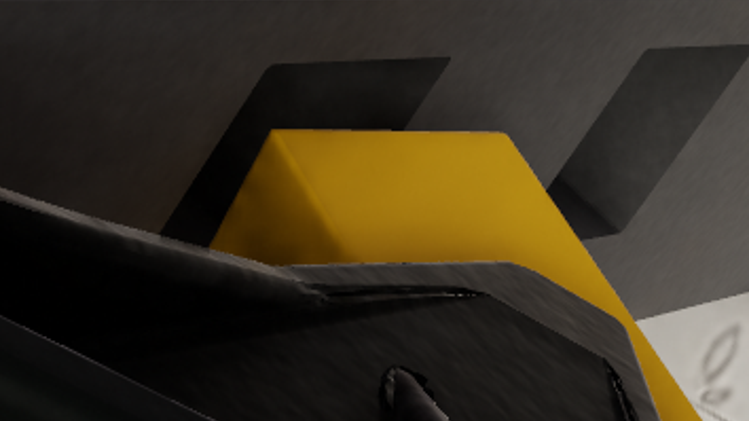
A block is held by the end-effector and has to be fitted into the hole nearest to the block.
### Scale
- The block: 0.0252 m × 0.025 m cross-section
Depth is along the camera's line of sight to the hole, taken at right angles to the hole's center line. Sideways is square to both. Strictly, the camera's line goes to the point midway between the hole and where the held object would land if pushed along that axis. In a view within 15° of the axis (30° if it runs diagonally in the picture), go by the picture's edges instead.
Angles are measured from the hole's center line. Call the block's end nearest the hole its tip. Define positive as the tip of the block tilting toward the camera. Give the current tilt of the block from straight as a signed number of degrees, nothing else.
-14

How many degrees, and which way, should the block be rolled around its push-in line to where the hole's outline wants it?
11° clockwise.

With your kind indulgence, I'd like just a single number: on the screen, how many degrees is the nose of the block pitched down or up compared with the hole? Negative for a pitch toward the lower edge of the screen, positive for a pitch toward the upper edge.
+12°

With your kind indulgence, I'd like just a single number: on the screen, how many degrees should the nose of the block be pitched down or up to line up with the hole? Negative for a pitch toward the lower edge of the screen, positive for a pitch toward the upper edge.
-12°

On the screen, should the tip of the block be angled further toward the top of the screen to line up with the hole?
No
